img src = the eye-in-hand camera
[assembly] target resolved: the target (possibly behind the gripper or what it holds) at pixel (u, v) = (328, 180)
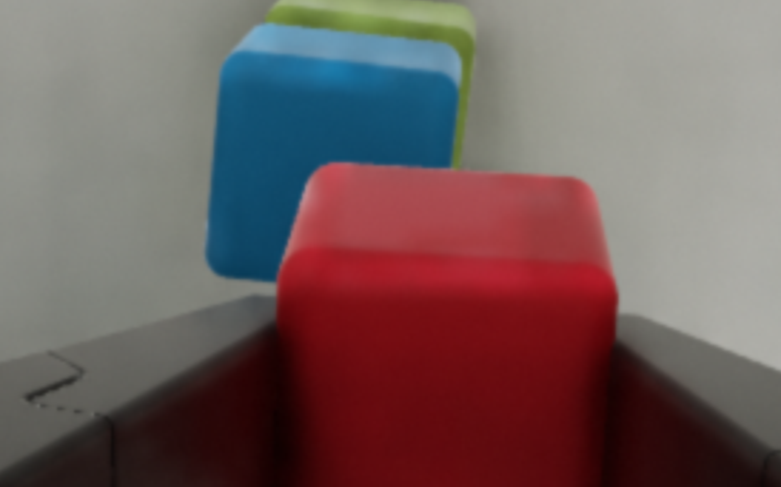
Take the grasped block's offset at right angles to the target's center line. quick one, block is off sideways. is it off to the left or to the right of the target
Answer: to the right

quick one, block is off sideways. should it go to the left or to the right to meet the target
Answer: to the left

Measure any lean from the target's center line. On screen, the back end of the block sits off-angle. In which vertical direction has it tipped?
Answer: Down

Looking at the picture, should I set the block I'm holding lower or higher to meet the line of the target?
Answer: higher

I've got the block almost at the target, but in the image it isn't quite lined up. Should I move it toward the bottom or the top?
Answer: top

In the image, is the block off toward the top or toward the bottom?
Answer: Bottom

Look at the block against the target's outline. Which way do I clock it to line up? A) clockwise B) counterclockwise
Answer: A

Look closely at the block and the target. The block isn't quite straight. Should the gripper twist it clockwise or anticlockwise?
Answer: clockwise
